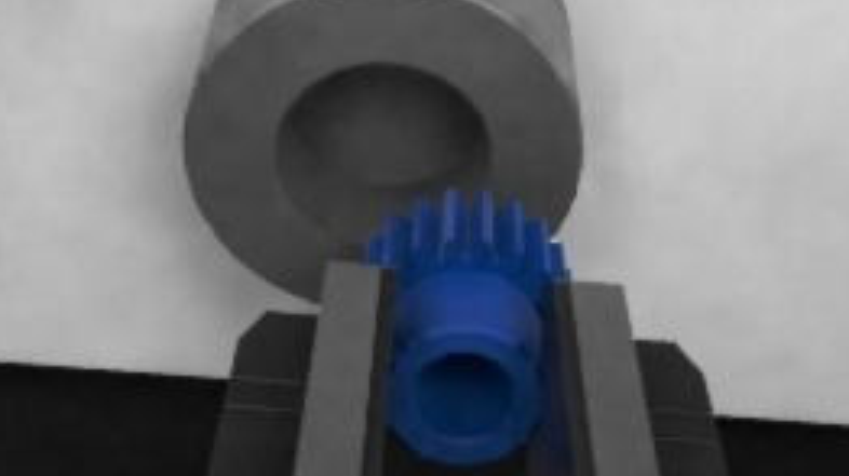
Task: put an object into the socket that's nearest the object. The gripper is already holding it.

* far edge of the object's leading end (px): (458, 376)
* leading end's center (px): (463, 284)
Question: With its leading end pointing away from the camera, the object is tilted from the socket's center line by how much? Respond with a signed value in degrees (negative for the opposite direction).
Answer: 6
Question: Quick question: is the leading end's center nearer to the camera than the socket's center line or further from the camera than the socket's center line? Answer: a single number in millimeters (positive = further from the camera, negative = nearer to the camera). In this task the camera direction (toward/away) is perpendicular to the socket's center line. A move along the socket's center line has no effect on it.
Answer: 7.0
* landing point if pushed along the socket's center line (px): (463, 213)
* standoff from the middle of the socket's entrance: 13.1 mm
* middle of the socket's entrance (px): (383, 157)
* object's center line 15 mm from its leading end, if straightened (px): (463, 377)
